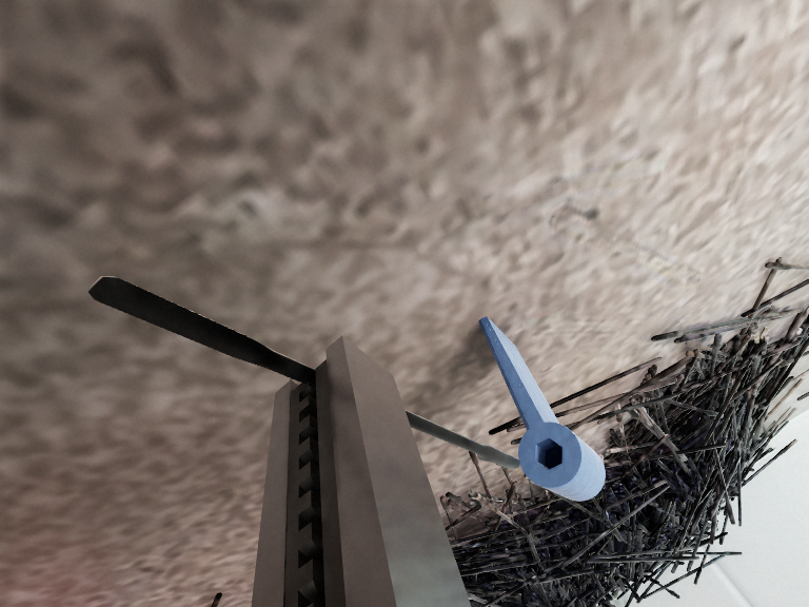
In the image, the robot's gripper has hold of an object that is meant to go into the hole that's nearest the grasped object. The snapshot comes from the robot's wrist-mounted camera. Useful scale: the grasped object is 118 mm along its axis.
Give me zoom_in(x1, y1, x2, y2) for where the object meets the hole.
zoom_in(470, 410, 600, 540)
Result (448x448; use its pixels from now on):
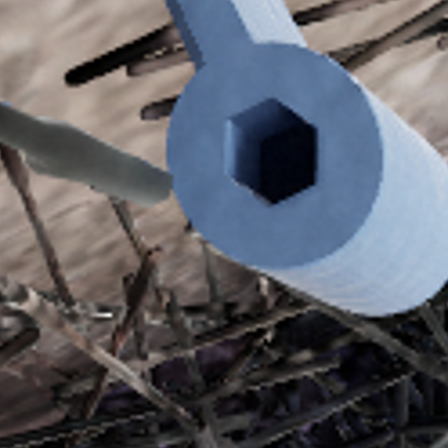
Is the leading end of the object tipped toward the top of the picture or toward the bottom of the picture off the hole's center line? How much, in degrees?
1 degree up
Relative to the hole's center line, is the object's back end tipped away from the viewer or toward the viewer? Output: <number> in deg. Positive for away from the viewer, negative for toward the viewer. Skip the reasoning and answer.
-1
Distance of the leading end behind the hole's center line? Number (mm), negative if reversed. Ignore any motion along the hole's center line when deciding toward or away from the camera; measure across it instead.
2.2
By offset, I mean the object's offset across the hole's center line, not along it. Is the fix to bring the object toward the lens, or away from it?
Toward the lens, 2.2 mm.
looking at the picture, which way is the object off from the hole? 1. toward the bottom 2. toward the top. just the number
1
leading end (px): (158, 189)
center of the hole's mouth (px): (270, 151)
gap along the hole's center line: 13.8 mm
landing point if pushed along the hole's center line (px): (212, 216)
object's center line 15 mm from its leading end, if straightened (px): (90, 154)
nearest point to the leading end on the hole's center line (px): (220, 118)
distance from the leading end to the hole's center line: 8.1 mm
